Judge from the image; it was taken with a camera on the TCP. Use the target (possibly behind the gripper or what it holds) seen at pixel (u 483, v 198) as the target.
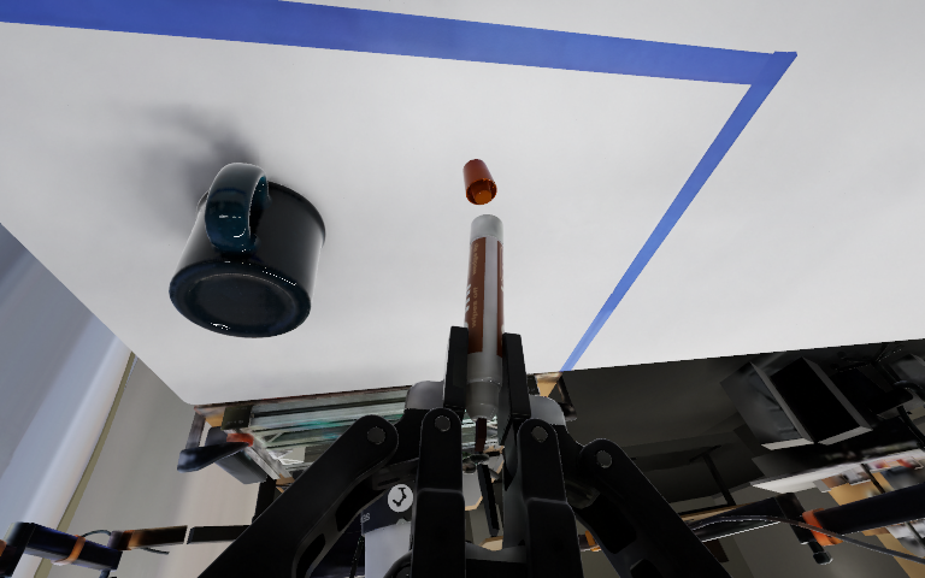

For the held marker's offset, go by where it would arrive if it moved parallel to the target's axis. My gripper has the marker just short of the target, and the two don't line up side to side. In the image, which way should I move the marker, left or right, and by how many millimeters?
Right, 2.8 mm
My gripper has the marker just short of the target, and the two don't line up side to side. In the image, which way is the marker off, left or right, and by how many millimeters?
Left, 2.8 mm
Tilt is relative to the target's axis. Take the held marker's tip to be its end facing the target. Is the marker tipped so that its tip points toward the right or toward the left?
Its tip points toward the right.
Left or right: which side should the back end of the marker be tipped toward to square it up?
Right
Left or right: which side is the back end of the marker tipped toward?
Left
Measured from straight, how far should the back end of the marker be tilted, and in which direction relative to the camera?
4°, away from the camera
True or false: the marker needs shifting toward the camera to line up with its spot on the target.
True
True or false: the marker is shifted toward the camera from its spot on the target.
False
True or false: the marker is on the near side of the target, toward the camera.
False
